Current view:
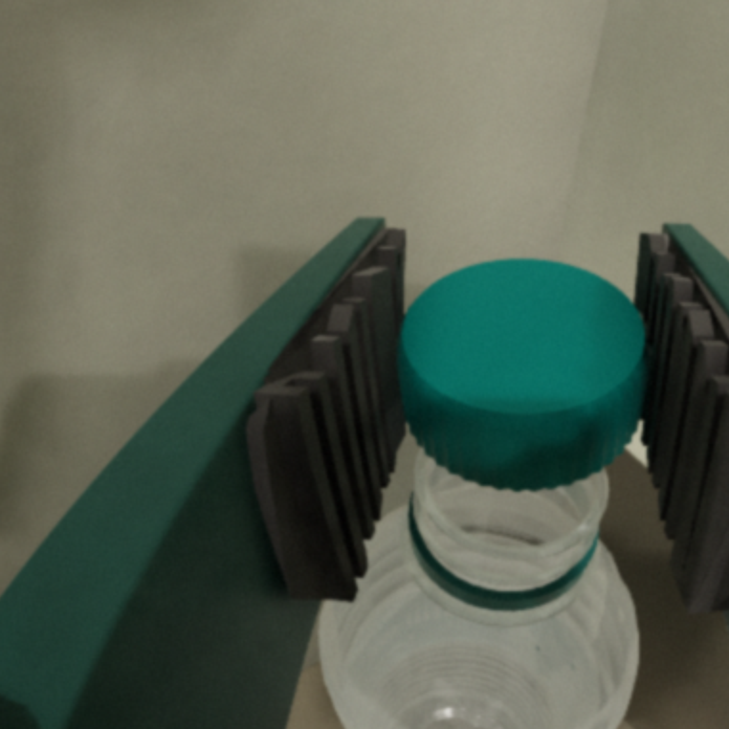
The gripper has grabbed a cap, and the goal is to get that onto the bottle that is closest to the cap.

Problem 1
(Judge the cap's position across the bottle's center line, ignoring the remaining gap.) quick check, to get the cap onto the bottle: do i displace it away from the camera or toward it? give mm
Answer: toward the camera, 4.5 mm
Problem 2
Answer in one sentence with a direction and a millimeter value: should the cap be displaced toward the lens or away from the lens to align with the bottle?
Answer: It should be displaced 4.5 mm toward the lens.
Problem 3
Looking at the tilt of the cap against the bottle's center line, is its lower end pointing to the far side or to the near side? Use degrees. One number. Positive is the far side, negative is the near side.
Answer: 1
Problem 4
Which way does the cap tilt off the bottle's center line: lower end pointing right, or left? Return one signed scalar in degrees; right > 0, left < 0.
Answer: 7
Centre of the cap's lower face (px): (522, 393)
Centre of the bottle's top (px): (513, 471)
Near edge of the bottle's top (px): (497, 556)
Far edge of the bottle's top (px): (526, 401)
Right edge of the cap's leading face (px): (642, 405)
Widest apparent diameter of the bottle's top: 197 px
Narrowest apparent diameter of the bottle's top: 155 px
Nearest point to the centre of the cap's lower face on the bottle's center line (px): (523, 419)
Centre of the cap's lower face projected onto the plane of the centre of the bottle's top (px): (513, 446)
